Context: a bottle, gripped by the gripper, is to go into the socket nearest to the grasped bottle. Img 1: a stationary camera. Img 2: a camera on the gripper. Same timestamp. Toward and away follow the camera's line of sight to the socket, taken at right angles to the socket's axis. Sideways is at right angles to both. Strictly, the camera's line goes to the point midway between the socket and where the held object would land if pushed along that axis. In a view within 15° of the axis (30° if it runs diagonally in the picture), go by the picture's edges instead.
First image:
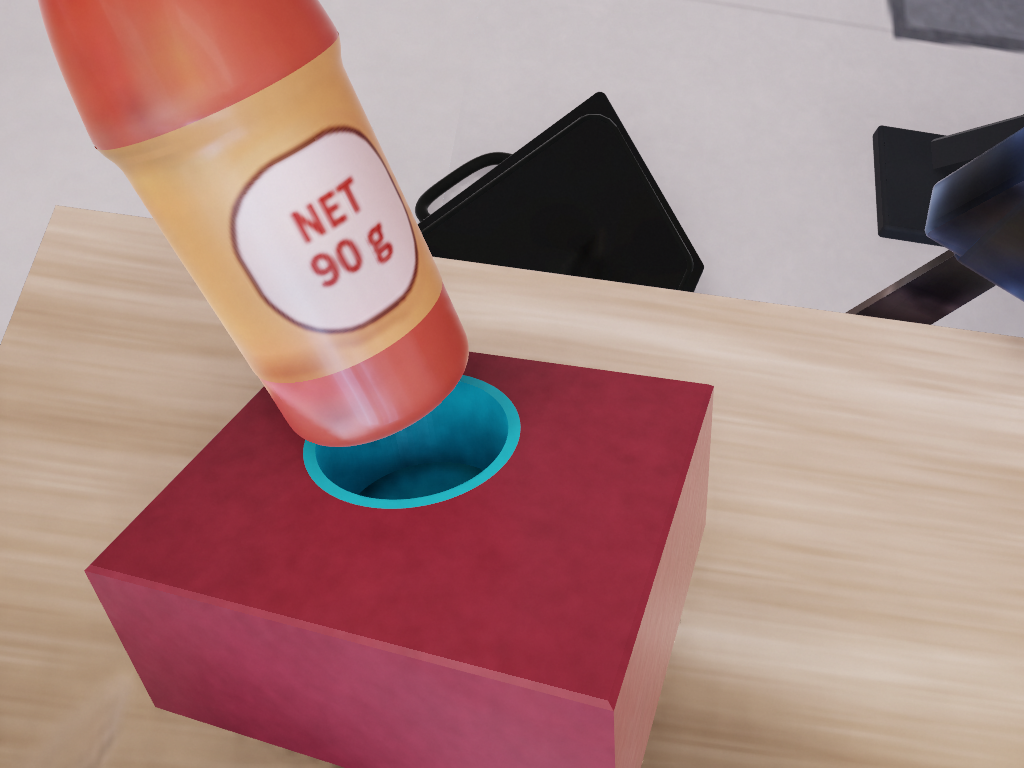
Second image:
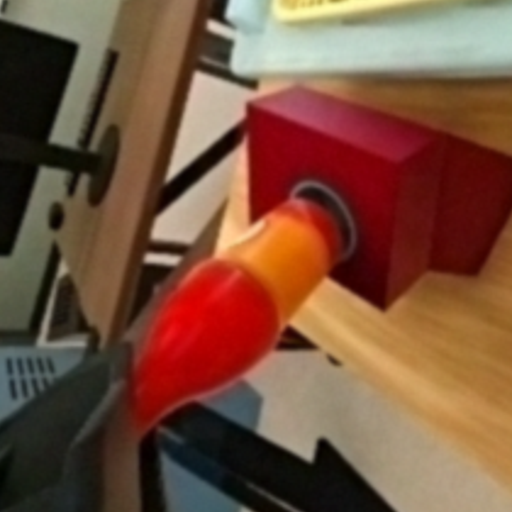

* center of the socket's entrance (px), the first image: [412, 433]
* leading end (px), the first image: [386, 392]
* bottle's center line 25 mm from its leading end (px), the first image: [316, 264]
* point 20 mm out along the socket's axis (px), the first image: [393, 336]
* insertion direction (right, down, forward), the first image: [0.08, 0.81, 0.58]
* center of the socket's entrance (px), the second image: [320, 222]
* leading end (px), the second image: [309, 231]
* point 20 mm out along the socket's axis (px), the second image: [287, 243]
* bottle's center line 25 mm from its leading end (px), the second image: [277, 263]
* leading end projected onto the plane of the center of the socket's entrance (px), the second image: [324, 221]
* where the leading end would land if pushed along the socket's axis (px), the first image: [395, 437]
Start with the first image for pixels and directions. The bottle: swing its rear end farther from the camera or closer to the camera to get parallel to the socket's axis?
closer
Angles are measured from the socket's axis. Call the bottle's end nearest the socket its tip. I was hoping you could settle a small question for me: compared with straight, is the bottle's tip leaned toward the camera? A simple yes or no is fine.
Yes
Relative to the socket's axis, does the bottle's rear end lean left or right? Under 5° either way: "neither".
left
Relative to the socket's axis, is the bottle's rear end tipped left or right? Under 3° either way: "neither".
left
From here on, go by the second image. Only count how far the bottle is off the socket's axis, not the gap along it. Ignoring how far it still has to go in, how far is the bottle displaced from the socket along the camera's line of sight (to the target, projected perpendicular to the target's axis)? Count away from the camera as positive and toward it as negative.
-2.8 mm
